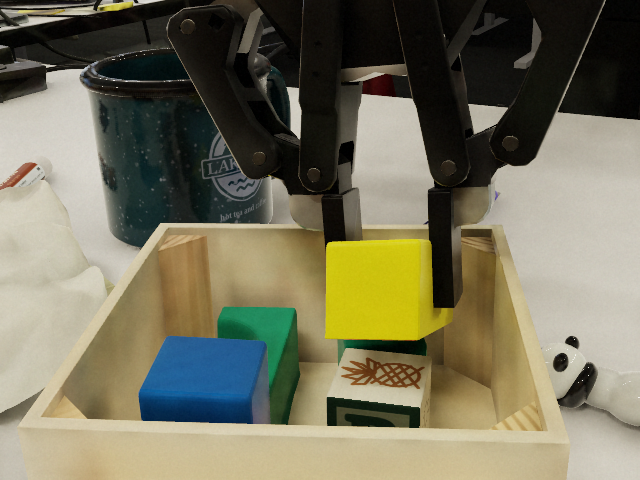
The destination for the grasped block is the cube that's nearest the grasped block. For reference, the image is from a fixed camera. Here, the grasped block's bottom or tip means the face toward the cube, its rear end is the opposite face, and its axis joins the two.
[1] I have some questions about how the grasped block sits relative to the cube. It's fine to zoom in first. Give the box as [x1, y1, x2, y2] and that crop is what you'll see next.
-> [210, 180, 510, 480]
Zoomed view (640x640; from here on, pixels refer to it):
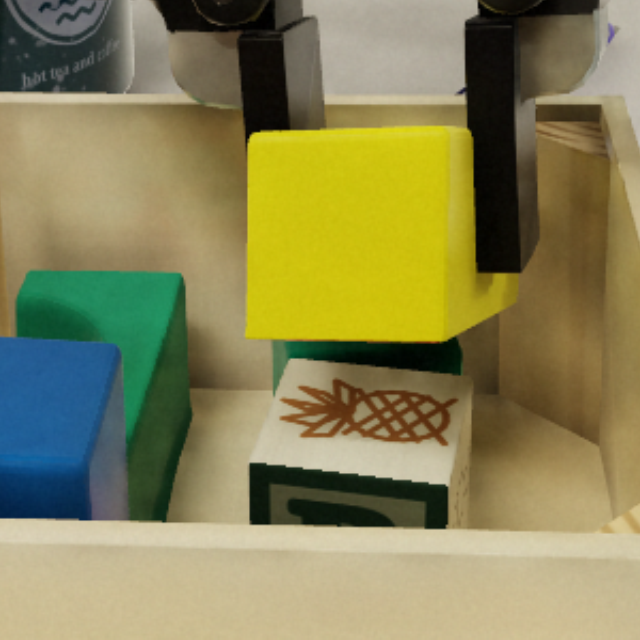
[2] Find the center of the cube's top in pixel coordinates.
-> (364, 415)
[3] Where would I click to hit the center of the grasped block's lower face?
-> (392, 320)
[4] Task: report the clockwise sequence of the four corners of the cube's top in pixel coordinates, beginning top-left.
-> (288, 354), (477, 373), (450, 485), (242, 461)
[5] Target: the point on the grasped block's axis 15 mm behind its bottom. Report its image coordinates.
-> (390, 221)
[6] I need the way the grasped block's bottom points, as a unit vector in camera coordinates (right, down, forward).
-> [0.02, 1.00, -0.01]
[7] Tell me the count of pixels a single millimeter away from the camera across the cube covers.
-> 3.6
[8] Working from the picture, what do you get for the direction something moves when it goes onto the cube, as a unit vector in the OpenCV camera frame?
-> [0.04, 0.92, 0.40]
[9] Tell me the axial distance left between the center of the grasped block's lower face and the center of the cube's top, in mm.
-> 14
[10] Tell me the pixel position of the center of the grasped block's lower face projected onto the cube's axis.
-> (363, 334)
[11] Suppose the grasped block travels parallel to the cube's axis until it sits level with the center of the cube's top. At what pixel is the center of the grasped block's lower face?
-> (392, 400)
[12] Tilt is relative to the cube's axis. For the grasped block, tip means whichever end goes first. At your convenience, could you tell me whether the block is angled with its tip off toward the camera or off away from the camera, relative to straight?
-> Toward
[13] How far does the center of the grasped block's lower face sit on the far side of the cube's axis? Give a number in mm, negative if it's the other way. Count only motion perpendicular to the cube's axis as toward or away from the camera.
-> 4
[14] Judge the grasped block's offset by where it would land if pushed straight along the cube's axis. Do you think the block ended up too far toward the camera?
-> No
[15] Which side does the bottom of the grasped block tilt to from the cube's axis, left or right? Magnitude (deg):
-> 1° right
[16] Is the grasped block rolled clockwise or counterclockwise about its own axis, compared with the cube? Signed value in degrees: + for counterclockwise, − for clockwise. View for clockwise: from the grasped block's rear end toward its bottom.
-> -3
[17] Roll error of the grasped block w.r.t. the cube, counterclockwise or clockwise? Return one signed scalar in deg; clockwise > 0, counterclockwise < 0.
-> 3
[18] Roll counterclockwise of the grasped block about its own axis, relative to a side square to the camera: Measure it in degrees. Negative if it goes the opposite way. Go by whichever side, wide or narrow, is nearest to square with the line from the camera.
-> -13
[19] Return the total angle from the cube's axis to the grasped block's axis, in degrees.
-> 24
